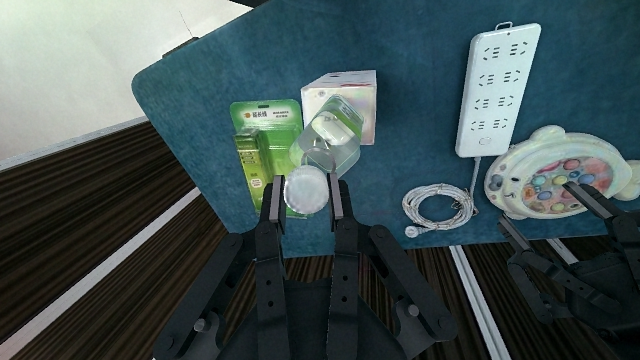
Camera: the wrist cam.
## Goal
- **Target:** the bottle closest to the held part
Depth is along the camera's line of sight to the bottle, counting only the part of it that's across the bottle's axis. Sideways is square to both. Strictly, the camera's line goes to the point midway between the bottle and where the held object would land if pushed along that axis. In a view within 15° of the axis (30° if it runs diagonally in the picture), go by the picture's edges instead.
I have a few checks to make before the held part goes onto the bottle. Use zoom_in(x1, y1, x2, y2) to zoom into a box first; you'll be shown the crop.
zoom_in(270, 110, 370, 210)
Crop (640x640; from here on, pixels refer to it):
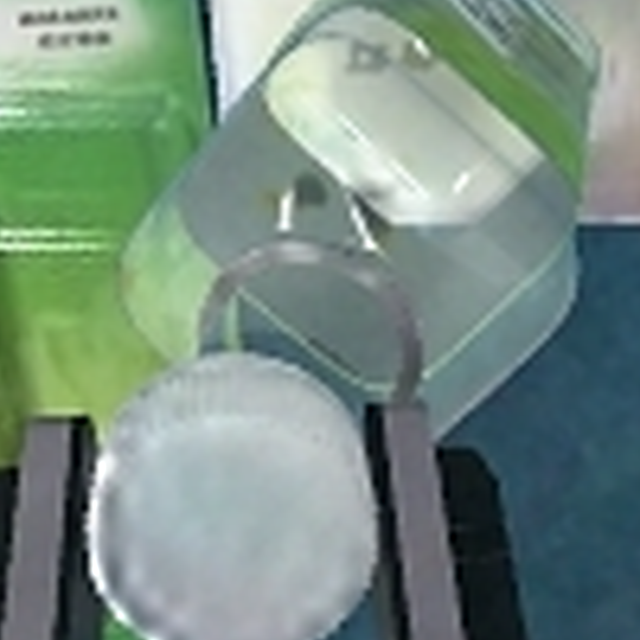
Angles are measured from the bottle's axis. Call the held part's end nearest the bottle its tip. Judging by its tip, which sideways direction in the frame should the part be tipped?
Right
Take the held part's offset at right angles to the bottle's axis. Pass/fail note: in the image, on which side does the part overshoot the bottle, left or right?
Left
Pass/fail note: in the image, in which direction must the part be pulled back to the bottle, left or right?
Right
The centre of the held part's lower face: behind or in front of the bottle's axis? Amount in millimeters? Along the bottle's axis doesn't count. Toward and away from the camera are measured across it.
Behind, 1.2 mm
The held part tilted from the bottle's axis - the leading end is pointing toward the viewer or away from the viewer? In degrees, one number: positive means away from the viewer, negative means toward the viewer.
11.2
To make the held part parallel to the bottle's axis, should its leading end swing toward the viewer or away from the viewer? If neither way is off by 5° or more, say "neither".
Toward
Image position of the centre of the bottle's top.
(308, 350)
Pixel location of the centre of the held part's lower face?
(233, 476)
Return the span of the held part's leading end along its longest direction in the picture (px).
268 px
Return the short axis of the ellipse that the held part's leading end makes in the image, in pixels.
237 px
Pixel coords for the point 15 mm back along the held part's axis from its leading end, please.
(233, 538)
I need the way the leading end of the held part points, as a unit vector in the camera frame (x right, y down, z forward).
[-0.05, -0.44, 0.90]
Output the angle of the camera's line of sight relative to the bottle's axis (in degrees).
30.4°
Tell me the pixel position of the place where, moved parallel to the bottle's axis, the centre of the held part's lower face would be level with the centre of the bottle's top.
(292, 351)
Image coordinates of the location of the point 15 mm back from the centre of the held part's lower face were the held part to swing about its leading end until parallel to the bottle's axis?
(199, 549)
